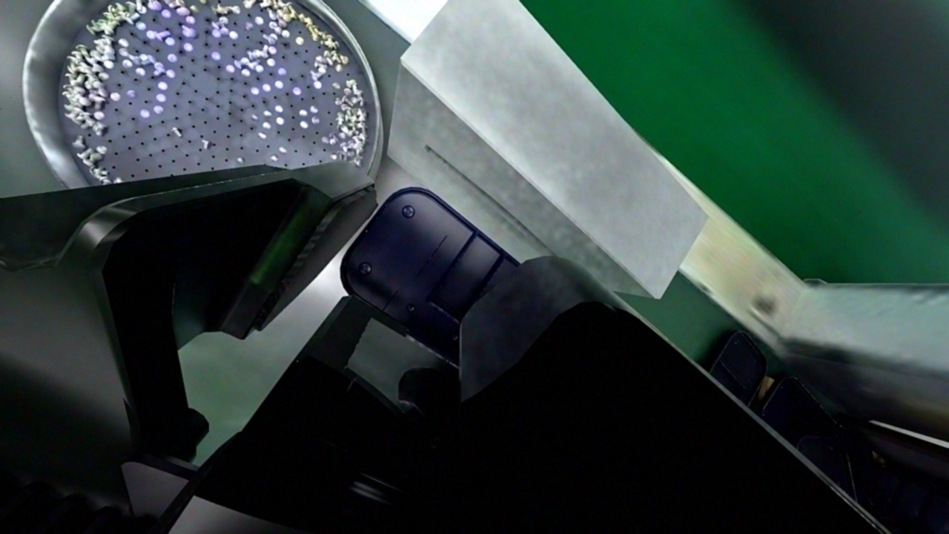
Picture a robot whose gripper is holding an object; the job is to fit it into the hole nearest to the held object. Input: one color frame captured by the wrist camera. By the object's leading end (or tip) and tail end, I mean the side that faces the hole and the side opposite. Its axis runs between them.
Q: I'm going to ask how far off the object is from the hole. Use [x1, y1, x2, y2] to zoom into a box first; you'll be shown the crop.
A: [350, 80, 690, 420]
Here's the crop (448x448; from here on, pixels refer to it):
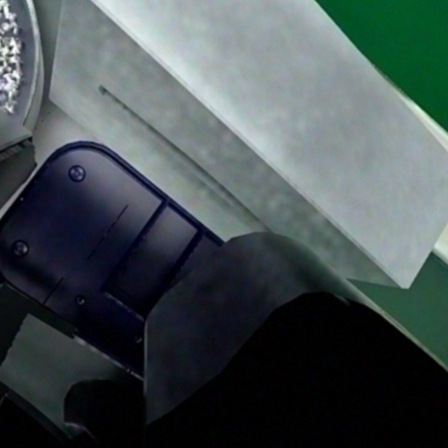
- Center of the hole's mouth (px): (202,174)
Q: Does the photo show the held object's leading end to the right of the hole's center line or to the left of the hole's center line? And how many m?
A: Right, 0.0020 m
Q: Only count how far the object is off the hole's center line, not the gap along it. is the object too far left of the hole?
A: no
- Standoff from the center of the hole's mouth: 0.0126 m
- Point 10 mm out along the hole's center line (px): (182,203)
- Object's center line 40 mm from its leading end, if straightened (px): (94,342)
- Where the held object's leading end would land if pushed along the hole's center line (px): (213,172)
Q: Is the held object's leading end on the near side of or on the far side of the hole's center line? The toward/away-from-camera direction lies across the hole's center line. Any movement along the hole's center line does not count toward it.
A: Near side
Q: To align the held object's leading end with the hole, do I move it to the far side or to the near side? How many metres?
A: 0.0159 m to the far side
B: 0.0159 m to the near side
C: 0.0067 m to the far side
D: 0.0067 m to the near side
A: C
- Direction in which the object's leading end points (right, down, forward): [0.56, -0.81, 0.14]
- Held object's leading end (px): (186,211)
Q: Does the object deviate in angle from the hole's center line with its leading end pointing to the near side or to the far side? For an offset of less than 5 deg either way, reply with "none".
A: none
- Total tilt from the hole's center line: 0.6 deg
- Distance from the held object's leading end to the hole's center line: 0.0070 m
